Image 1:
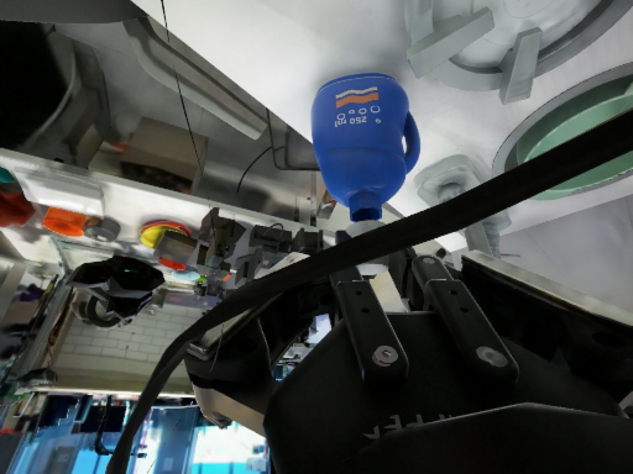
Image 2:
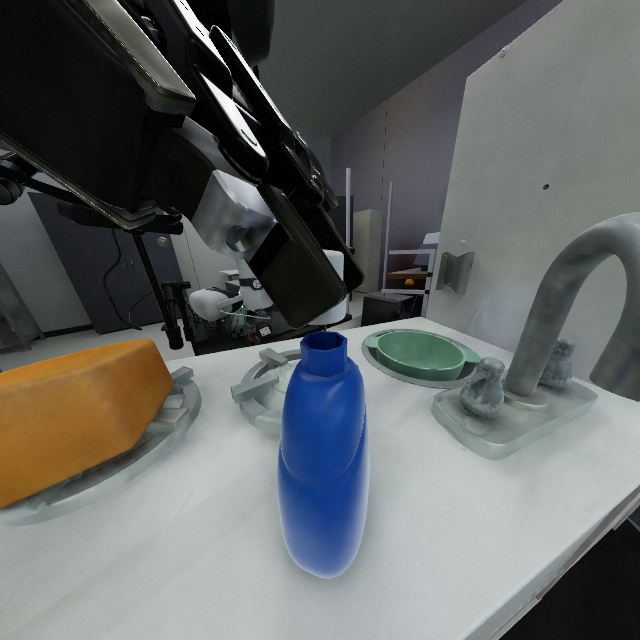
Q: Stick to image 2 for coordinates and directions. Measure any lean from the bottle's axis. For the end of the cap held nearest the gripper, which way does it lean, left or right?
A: right
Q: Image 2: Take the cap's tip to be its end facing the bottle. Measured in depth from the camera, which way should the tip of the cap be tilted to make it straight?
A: Toward the camera
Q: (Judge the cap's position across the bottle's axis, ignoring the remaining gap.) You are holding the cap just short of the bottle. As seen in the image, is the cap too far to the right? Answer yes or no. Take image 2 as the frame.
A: No
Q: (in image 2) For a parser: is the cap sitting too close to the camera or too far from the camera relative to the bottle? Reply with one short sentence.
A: It is too far from the camera.
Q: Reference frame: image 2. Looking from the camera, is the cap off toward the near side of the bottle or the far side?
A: Far side
